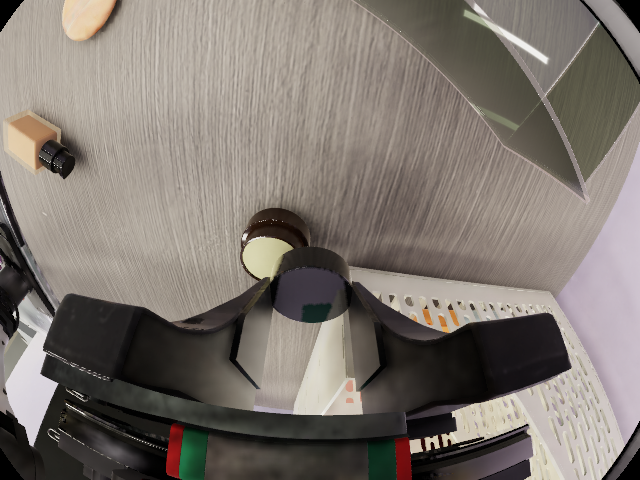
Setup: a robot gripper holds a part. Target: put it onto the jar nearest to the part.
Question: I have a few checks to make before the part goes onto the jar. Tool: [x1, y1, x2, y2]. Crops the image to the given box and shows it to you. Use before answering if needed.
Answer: [180, 150, 430, 400]
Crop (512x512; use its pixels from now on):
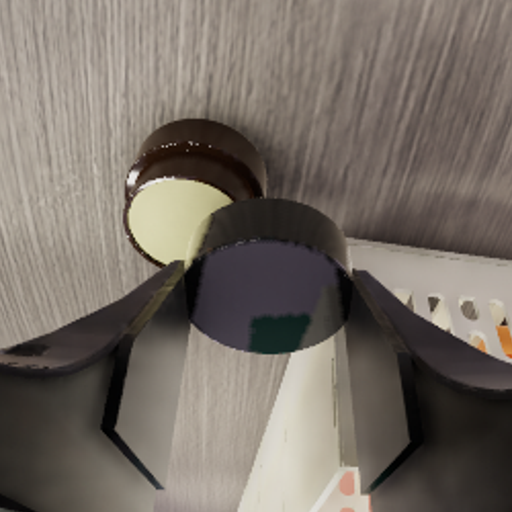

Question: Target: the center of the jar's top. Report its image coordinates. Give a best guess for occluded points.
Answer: (186, 230)

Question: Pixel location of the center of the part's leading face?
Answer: (268, 261)

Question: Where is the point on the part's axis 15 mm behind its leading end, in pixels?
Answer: (267, 302)

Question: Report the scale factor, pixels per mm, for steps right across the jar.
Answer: 3.3

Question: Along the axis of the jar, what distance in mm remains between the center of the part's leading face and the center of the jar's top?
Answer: 14 mm

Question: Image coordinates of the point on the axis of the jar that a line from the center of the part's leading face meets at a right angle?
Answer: (178, 261)

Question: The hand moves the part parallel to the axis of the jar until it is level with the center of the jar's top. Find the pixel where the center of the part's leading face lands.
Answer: (270, 229)

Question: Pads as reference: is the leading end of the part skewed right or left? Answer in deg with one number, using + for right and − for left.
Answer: 0.2

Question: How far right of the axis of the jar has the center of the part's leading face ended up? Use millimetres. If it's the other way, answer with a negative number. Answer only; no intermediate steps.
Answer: 25

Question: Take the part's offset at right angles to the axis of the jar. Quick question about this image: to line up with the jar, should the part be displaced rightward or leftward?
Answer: It should be displaced leftward.

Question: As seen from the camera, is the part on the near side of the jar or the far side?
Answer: near

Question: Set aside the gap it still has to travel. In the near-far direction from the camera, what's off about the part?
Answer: It's too near the camera.

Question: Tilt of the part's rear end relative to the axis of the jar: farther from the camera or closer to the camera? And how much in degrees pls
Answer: Farther, 0.6 degrees

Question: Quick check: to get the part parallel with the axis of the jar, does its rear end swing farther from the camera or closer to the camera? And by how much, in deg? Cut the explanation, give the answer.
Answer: Closer, 0.6 degrees
